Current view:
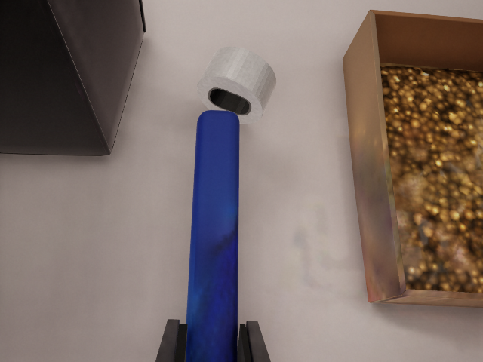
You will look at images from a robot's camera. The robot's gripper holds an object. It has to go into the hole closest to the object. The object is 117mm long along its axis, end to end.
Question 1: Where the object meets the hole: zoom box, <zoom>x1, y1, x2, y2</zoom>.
<zoom>80, 40, 290, 250</zoom>
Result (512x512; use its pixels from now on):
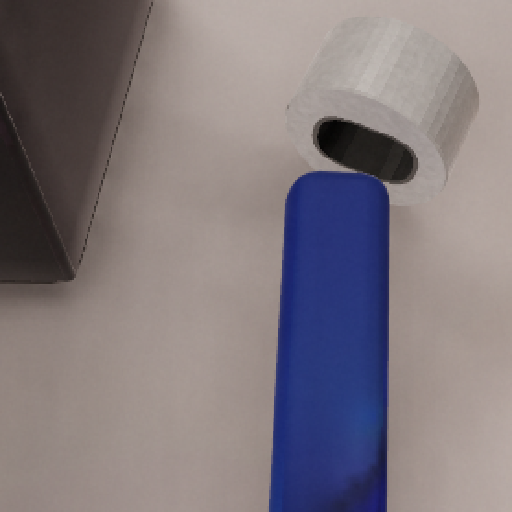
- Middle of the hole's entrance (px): (364, 151)
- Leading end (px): (338, 178)
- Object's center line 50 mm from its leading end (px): (329, 441)
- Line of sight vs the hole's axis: 58 deg
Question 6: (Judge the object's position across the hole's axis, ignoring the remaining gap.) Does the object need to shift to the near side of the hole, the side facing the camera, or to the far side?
far
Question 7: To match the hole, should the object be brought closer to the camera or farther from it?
Farther
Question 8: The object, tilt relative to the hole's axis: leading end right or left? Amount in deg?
Left, 21 deg
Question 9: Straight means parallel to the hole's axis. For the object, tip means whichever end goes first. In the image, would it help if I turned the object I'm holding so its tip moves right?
Yes
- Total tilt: 22 deg
